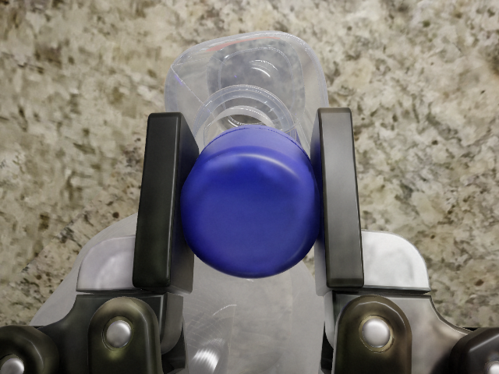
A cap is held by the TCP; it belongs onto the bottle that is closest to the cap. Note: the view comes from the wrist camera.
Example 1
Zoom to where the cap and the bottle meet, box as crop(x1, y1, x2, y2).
crop(130, 100, 340, 310)
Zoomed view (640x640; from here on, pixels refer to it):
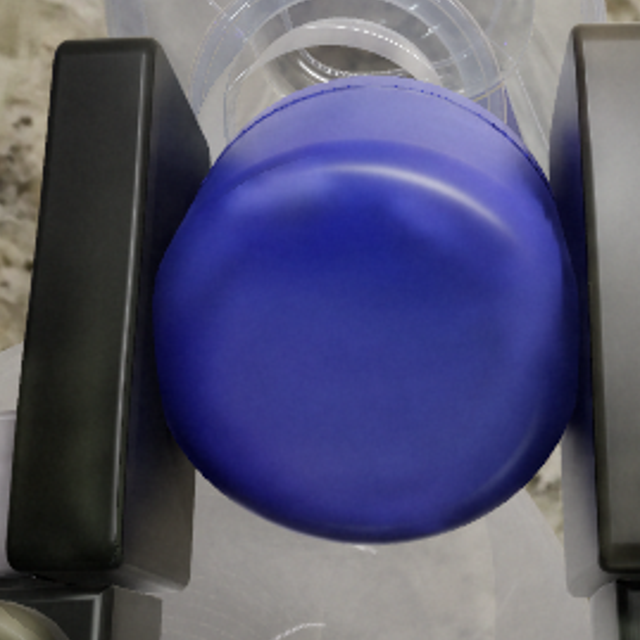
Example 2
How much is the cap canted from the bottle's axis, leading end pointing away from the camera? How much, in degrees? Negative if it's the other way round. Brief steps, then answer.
Leading end at x=376, y=258
20 mm back along its center line: x=363, y=360
If it were straight, that would be at x=366, y=355
The difference has a component of 4.8 px away from the camera
At about 13.36 px/mm, that's 4.8 / 13.36 = 0.4 mm
Its rear end leans asin(0.4 / 20) = 1° that way, so its leading end points toward the camera
So: -1
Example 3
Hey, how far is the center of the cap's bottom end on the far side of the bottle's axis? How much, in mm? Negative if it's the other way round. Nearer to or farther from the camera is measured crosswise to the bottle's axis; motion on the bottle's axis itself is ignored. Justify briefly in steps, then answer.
Leading end at x=376, y=258, bottle at x=332, y=166
Gap along the axis ≈ 8.0 mm
Pushed straight on, it lands at x=379, y=228
Its miss has a component of 52.8 px away from the camera
Scale that way ≈ 10.7 px/mm
Offset = 52.8 / 10.7 = 4.9 mm
So: +4.9
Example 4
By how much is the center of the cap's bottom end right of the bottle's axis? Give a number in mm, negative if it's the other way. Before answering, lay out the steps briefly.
Leading end at x=376, y=258, bottle at x=332, y=166
Gap along the axis ≈ 8.0 mm
Pushed straight on, it lands at x=379, y=228
Its miss has a component of 57.7 px right
Scale that way ≈ 11.21 px/mm
Offset = 57.7 / 11.21 = 5.1 mm
So: +5.1
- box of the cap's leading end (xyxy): [191, 74, 563, 422]
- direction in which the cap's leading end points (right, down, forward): [0.06, -0.35, 0.93]
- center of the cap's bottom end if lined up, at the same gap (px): x=325, y=192
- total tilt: 1 degree
